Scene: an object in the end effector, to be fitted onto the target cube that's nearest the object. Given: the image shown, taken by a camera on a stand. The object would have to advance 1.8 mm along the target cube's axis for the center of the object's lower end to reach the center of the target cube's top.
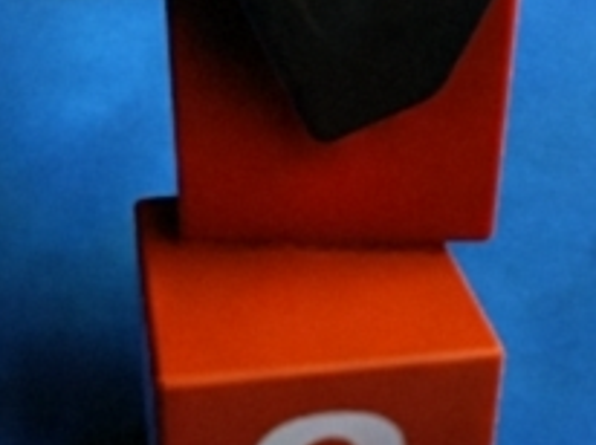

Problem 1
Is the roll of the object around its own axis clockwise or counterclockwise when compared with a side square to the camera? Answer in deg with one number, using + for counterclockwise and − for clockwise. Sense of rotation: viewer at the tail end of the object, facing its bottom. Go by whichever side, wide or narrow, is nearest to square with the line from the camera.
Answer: 3
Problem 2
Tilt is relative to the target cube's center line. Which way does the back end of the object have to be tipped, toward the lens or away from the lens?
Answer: Away from the lens
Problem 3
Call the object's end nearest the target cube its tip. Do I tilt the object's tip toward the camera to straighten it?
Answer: Yes.
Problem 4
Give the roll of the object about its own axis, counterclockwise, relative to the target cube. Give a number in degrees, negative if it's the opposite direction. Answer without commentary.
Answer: -10
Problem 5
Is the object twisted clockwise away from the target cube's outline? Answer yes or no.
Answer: Yes
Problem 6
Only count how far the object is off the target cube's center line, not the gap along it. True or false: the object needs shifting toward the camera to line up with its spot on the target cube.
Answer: True
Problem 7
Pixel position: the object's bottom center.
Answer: (329, 159)
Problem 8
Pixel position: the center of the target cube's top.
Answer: (299, 263)
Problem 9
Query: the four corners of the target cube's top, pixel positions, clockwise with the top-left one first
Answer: (131, 194), (411, 172), (510, 351), (151, 384)
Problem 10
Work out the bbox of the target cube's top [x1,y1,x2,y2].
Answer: [131, 172, 510, 384]
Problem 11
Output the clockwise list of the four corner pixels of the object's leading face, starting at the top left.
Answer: (198, 89), (452, 87), (494, 246), (179, 245)
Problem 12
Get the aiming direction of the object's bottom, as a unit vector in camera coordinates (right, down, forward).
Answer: [0.04, 0.86, 0.50]
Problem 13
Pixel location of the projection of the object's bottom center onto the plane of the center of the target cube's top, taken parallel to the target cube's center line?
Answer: (329, 174)
